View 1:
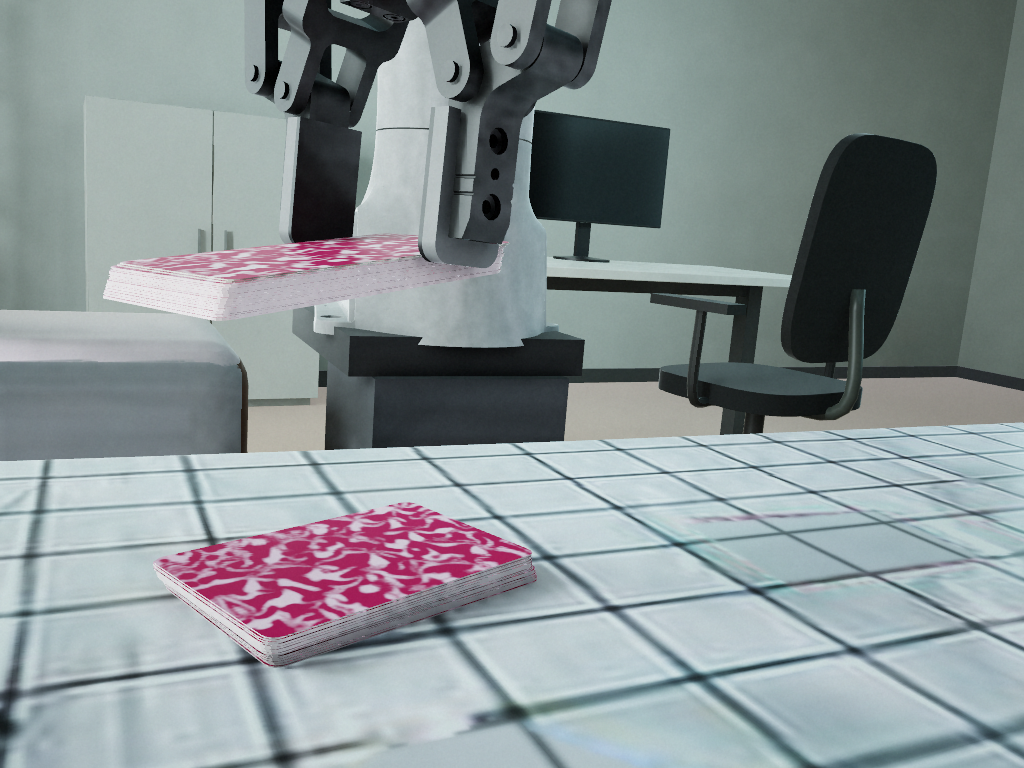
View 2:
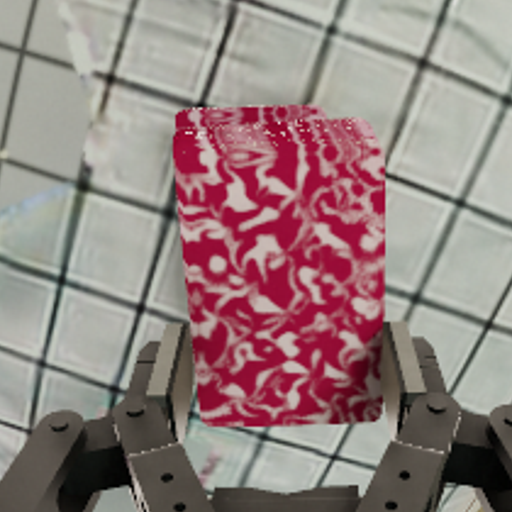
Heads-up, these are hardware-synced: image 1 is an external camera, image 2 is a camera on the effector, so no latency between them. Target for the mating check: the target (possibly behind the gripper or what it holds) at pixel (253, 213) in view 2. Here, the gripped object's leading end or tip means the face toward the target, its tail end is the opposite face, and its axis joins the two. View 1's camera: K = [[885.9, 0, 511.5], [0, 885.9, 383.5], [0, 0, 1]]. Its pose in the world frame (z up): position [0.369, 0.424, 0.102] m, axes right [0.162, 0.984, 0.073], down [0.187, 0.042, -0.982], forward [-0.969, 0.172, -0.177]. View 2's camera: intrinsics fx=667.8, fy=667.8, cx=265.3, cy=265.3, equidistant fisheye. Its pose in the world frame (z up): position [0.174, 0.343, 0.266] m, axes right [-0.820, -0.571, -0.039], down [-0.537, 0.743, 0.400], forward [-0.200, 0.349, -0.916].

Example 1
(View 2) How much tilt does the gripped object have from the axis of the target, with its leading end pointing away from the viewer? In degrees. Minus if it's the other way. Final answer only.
7
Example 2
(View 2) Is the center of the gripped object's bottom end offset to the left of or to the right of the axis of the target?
right
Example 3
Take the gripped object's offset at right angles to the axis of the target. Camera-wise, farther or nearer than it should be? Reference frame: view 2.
Nearer
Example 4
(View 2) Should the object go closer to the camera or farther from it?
Farther
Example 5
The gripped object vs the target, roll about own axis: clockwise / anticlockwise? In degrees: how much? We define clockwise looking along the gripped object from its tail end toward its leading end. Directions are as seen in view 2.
anticlockwise, 1°
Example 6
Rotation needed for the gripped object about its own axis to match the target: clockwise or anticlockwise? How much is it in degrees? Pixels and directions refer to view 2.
clockwise, 1°
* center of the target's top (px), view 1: (353, 555)
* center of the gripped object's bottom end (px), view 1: (313, 283)
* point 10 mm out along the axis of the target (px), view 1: (355, 520)
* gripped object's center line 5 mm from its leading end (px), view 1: (311, 264)
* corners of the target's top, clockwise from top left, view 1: (146, 559), (407, 499), (539, 551), (270, 641)
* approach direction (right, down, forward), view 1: [-0.07, 0.98, 0.18]
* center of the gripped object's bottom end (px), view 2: (280, 269)
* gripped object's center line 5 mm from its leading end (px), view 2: (280, 274)
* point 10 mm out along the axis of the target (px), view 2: (252, 222)
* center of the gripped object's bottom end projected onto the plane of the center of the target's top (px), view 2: (284, 195)
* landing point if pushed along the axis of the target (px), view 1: (304, 547)
